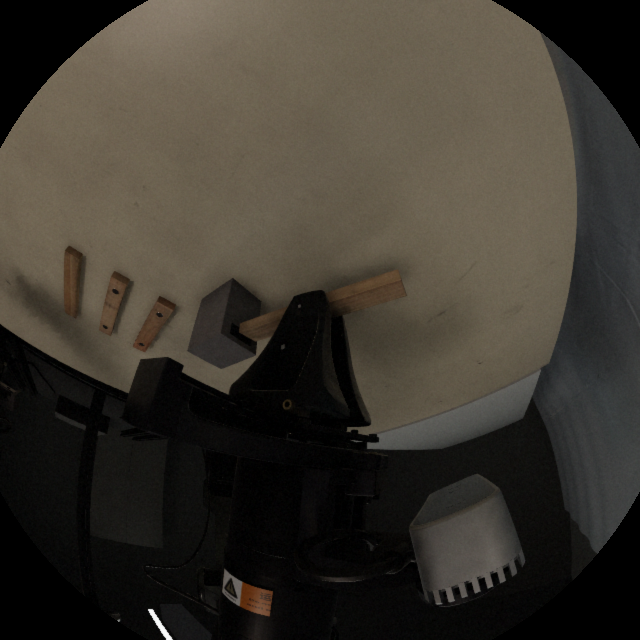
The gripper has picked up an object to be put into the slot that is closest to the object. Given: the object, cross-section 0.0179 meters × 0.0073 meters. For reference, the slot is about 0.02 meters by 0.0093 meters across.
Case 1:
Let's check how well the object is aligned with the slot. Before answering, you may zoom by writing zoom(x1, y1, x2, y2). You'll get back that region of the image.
zoom(200, 290, 300, 390)
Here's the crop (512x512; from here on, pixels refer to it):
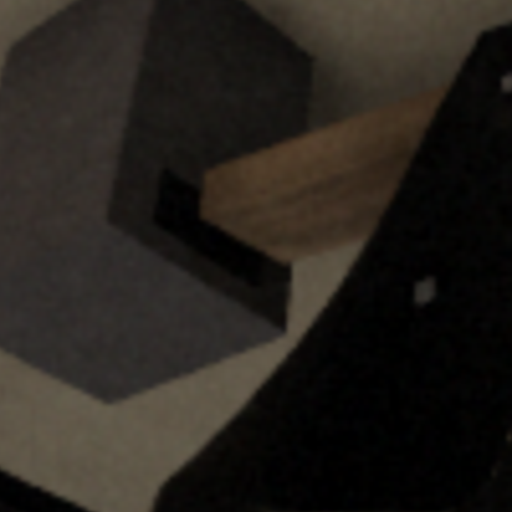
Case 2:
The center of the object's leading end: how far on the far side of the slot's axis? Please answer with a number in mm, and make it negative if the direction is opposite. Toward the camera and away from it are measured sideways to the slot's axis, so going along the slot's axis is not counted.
5
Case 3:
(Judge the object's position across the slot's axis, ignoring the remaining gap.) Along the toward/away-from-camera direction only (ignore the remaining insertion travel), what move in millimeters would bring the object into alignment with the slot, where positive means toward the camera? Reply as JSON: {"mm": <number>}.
{"mm": 5}
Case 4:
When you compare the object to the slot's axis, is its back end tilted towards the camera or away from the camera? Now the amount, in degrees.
Away, 1°
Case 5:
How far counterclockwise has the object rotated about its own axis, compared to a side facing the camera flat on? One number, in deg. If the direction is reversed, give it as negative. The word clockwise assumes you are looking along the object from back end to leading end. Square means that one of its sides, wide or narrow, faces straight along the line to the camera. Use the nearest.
-34
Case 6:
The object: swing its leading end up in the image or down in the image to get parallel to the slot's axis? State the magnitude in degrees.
Down, 6°
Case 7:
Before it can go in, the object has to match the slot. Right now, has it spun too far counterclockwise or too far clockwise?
counterclockwise
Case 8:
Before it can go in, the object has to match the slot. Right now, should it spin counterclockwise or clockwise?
clockwise
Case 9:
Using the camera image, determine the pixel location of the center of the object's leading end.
(244, 219)
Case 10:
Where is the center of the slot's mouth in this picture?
(211, 229)
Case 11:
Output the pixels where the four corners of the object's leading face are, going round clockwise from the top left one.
(203, 170), (286, 220), (284, 265), (199, 218)
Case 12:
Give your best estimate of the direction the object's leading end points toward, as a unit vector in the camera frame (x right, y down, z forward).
[-0.89, 0.27, 0.36]
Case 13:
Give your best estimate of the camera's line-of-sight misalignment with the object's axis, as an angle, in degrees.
52°
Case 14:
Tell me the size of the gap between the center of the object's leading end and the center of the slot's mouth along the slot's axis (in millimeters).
2 mm
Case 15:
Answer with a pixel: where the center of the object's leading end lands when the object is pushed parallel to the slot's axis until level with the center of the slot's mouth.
(235, 223)
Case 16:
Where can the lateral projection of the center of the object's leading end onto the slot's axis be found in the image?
(220, 224)
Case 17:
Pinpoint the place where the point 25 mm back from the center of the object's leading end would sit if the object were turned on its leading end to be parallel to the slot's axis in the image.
(381, 154)
